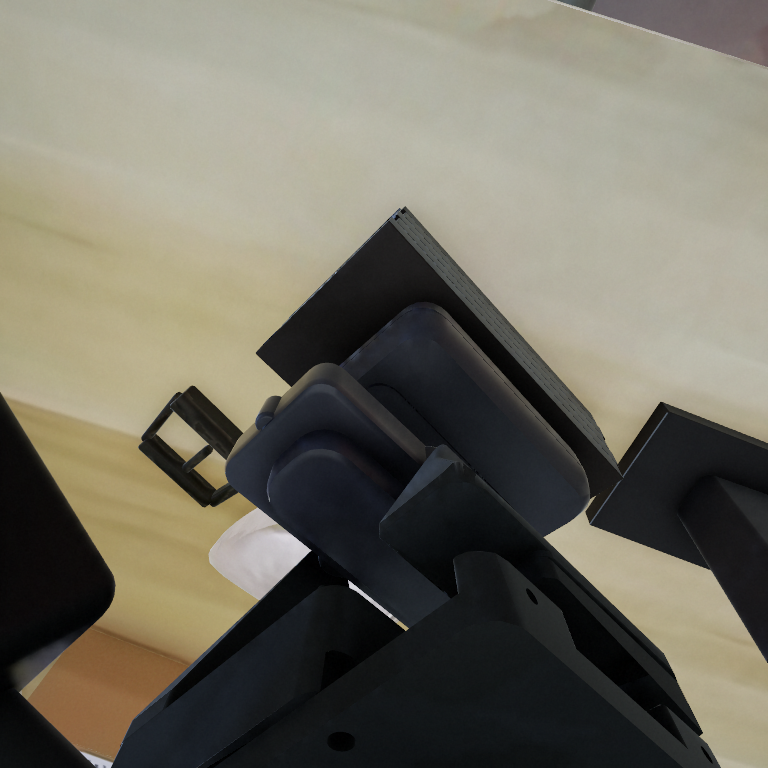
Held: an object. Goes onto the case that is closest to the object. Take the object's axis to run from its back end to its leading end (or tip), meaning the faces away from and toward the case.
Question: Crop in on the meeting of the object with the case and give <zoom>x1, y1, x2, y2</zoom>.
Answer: <zoom>200, 230, 630, 660</zoom>
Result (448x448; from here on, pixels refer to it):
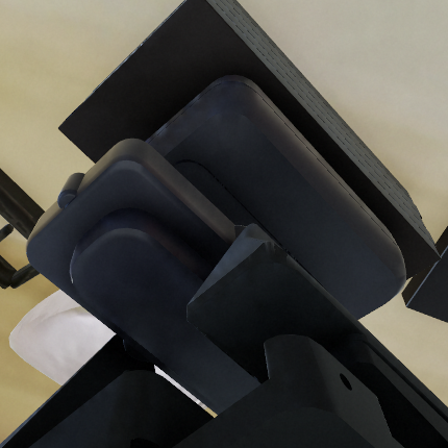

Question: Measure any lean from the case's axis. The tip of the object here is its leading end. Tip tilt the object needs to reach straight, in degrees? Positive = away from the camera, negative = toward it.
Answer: -3°

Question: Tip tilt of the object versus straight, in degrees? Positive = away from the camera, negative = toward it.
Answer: +3°

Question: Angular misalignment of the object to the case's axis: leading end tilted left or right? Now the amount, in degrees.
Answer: Left, 6°

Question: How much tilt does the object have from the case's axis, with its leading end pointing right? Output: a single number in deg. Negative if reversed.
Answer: -6

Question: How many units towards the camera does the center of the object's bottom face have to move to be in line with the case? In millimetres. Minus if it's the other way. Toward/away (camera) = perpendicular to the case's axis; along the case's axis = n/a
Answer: -10.8

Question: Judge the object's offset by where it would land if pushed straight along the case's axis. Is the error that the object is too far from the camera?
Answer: No
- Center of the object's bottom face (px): (192, 281)
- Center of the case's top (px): (252, 257)
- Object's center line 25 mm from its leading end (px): (192, 331)
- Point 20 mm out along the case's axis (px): (251, 288)
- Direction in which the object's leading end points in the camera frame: [0.01, -0.37, 0.93]
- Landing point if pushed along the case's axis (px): (202, 227)
